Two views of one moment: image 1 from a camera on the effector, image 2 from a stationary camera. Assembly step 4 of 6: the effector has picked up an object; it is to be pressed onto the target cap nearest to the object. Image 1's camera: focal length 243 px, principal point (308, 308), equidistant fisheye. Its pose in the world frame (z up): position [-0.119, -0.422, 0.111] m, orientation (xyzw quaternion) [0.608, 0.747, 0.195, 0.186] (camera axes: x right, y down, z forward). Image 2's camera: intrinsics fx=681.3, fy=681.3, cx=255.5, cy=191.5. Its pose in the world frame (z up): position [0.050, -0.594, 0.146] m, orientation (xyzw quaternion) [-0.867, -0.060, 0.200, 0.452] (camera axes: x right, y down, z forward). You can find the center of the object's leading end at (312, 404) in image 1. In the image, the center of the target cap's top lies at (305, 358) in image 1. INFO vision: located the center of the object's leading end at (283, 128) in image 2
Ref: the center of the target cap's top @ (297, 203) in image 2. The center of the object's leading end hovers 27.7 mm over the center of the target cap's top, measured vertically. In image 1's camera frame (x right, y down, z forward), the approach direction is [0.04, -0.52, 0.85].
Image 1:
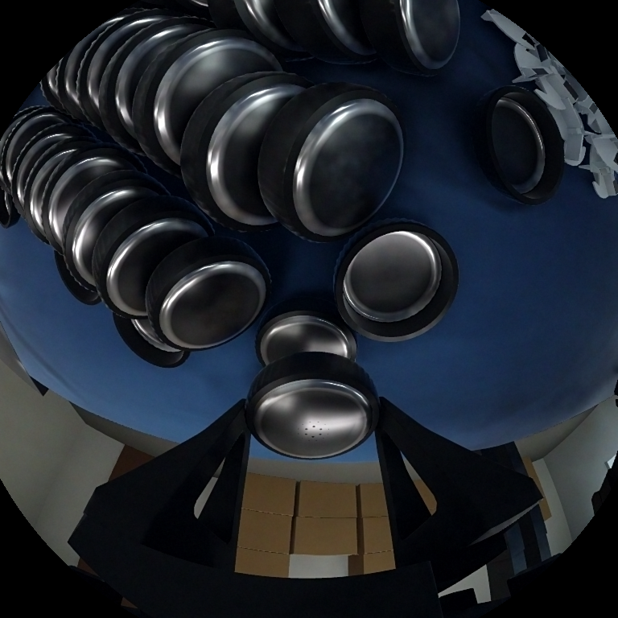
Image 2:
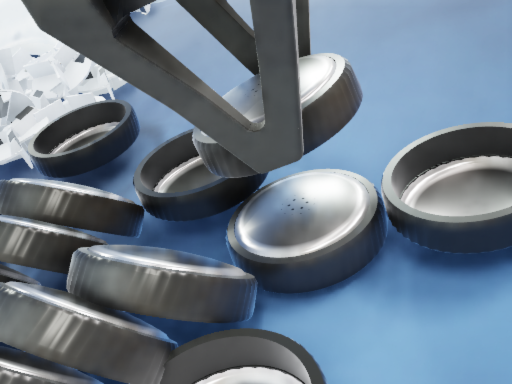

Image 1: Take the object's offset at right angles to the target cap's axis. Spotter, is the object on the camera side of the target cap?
No
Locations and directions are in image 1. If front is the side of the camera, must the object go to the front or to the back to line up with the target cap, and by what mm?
To the front, 2.1 mm.
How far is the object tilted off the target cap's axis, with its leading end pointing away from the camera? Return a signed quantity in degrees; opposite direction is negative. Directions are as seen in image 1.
+10
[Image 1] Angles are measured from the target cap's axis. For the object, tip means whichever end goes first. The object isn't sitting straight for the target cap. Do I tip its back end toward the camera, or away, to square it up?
Away
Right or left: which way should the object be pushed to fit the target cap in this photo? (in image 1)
It should be pushed to the left.
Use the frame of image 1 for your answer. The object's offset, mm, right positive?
4.7 mm
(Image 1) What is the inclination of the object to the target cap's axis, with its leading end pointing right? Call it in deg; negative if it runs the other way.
-3
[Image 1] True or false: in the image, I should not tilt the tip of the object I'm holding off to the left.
True
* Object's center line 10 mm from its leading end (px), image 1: (312, 420)
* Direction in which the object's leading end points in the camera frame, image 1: [-0.02, -0.37, 0.93]
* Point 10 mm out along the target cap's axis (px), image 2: (290, 180)
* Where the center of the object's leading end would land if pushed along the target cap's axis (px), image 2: (304, 195)
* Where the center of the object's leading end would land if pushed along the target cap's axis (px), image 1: (314, 361)
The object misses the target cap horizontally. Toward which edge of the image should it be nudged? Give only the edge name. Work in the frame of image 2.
left
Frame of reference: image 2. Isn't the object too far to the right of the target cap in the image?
Yes
